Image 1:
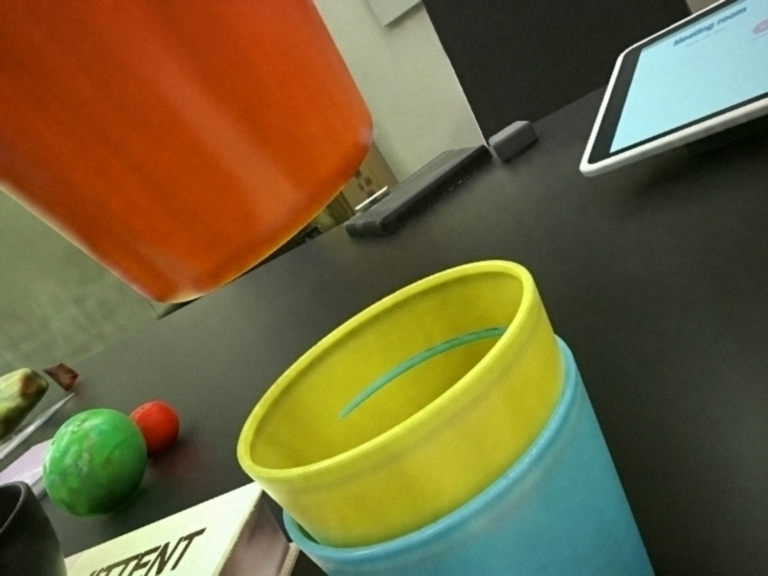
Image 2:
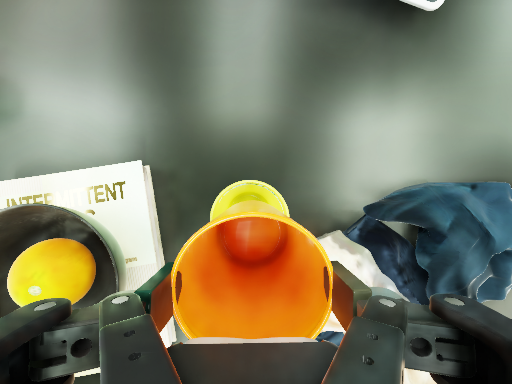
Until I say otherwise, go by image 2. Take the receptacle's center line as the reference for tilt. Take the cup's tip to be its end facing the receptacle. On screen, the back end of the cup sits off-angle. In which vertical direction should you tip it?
Up
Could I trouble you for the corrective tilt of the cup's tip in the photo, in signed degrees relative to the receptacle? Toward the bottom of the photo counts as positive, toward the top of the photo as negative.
+10°
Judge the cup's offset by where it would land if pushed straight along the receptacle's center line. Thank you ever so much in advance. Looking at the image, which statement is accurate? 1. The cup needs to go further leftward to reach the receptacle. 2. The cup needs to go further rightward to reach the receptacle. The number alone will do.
1
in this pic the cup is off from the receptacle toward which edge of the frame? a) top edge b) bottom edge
b
